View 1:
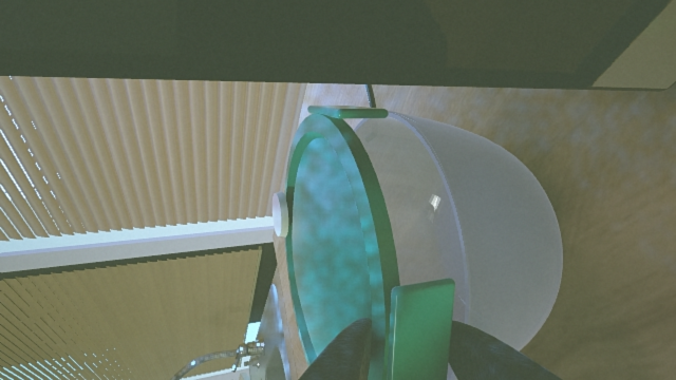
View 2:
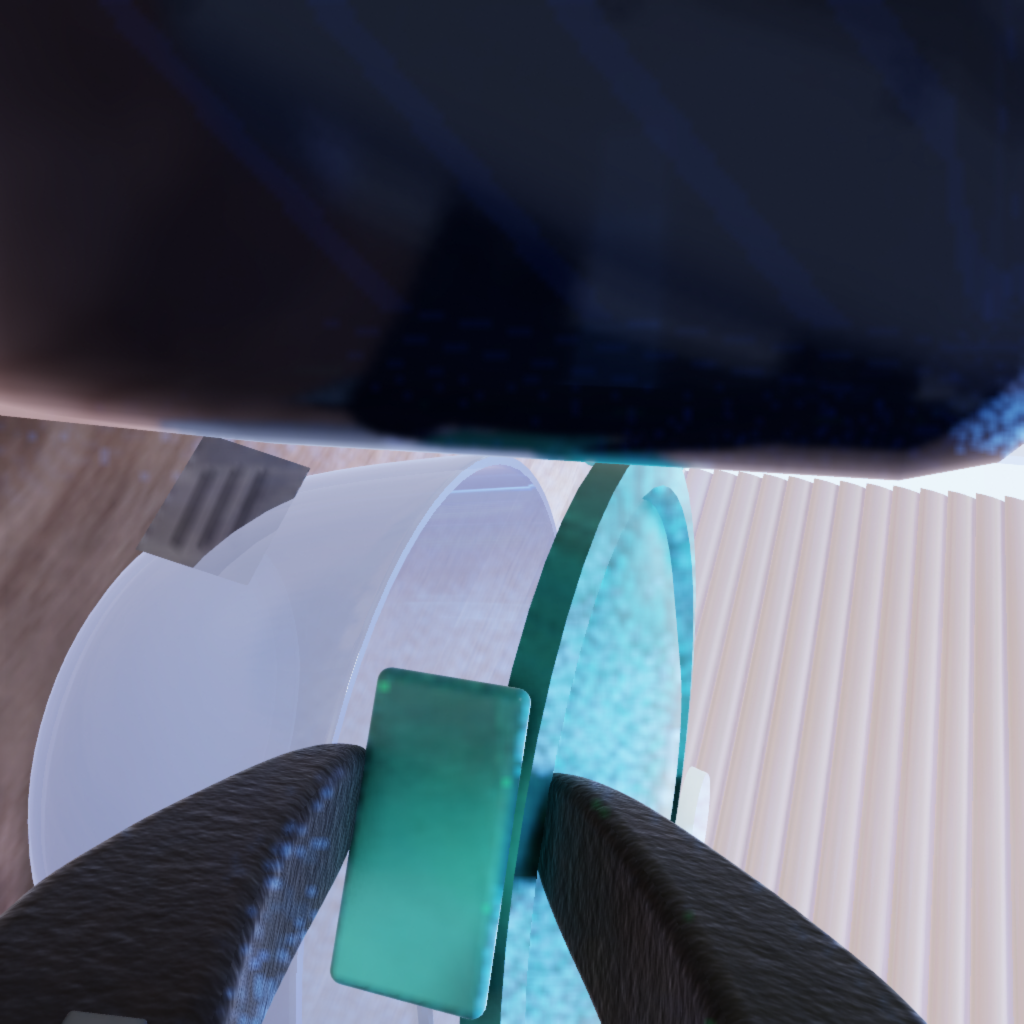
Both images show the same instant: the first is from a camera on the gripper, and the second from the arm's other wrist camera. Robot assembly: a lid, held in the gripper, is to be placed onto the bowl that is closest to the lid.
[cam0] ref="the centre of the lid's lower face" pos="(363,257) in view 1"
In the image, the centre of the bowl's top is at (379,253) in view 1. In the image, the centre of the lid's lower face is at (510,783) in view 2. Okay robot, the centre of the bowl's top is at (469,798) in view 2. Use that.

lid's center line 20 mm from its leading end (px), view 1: (325,262)
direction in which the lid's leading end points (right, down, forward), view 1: [0.94, -0.07, 0.34]
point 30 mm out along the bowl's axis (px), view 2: (616,828)
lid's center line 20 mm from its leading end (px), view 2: (605,801)
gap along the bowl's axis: 6.1 mm
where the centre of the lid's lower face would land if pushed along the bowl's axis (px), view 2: (482,777)
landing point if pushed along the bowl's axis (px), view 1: (373,255)
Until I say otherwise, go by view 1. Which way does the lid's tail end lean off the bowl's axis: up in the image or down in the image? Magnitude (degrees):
0°
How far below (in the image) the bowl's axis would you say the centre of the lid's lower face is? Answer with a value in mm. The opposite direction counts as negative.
+0.8
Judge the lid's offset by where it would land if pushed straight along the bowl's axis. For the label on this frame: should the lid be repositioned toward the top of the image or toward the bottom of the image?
Top
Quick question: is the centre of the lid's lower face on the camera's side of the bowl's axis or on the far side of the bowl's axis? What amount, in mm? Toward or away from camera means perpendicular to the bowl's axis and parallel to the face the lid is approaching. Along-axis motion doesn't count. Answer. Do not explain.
7.1 mm to the far side
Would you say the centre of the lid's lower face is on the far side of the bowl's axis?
yes
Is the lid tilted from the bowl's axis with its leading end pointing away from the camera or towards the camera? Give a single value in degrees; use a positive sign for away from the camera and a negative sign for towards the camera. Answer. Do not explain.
+1
